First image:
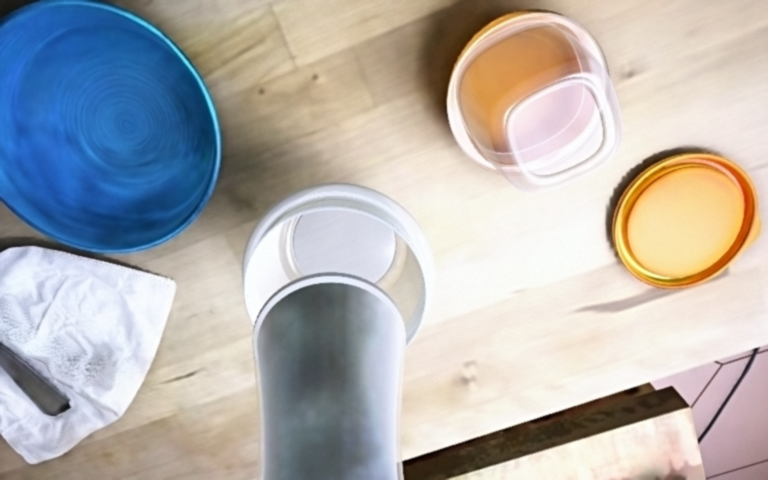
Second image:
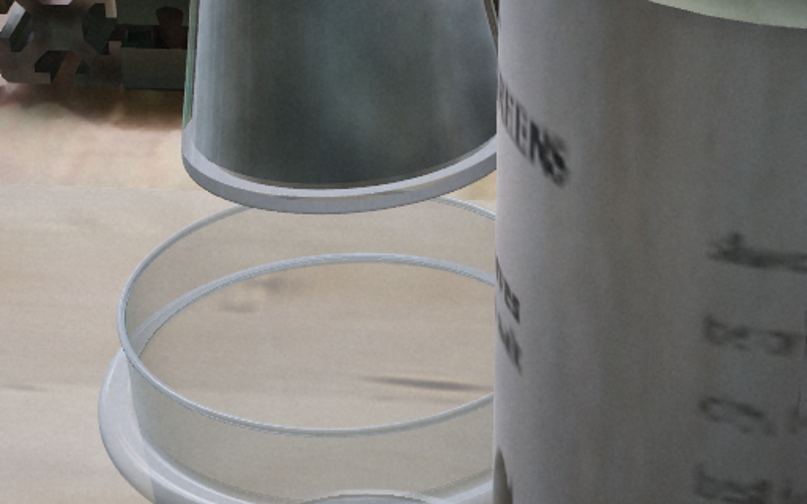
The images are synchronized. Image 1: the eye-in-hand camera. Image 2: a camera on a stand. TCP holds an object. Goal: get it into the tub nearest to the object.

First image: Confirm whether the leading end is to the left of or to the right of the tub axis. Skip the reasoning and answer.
Right

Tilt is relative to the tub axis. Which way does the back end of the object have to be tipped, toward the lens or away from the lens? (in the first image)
Toward the lens

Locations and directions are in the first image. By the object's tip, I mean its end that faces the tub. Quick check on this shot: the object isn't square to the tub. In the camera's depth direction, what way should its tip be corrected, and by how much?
Away from the camera, 2°

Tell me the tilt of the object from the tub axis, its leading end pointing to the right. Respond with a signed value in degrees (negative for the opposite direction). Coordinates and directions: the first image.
-5

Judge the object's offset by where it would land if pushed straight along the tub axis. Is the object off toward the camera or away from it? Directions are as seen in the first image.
away

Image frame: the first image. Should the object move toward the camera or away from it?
toward
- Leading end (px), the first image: [330, 339]
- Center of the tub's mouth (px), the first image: [335, 296]
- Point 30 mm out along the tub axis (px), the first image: [330, 328]
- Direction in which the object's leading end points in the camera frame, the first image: [-0.10, -0.38, 0.92]
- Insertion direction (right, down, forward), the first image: [-0.01, -0.34, 0.94]
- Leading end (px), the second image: [352, 142]
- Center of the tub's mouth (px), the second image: [346, 299]
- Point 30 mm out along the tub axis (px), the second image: [339, 159]
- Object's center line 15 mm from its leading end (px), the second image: [345, 66]
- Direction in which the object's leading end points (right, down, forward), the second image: [0.08, 0.90, 0.44]
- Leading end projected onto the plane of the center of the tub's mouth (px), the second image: [358, 288]
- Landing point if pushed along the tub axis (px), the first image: [335, 305]

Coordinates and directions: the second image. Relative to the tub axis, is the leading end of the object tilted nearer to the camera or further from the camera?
Nearer

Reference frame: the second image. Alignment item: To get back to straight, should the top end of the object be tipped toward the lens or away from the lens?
The top end should be tipped 5° toward the lens.
